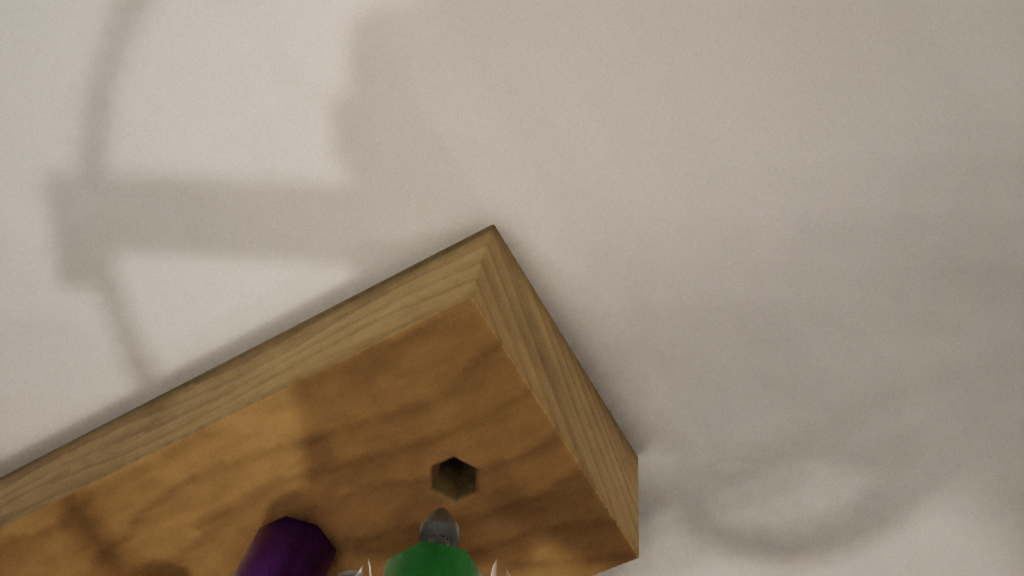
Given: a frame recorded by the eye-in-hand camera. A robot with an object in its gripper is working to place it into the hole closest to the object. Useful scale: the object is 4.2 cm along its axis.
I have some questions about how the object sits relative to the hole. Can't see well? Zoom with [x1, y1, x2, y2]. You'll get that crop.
[350, 356, 570, 576]
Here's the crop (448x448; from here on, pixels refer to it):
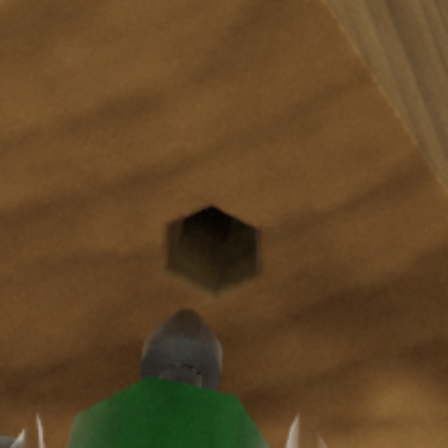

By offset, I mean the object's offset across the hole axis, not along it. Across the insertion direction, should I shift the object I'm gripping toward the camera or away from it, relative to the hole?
I should shift it away from the camera.

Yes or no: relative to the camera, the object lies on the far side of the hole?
No

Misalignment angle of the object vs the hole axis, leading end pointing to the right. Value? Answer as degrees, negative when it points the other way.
-4

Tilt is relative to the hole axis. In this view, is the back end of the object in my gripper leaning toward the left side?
No

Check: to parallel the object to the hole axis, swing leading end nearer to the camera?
Yes

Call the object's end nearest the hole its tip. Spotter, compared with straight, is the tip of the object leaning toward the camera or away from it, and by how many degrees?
Away from the camera, 9°

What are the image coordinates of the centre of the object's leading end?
(186, 319)

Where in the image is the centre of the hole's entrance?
(212, 252)

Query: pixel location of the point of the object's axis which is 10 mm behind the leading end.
(175, 410)

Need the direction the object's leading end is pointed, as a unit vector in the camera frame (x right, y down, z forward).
[0.00, -0.30, 0.95]

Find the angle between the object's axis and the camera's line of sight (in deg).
29

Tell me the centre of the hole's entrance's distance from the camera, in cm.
14.3 cm

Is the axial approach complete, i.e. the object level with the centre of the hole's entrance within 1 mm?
No

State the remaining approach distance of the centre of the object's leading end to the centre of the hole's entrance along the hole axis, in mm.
11 mm

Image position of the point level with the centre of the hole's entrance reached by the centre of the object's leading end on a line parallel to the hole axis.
(214, 214)
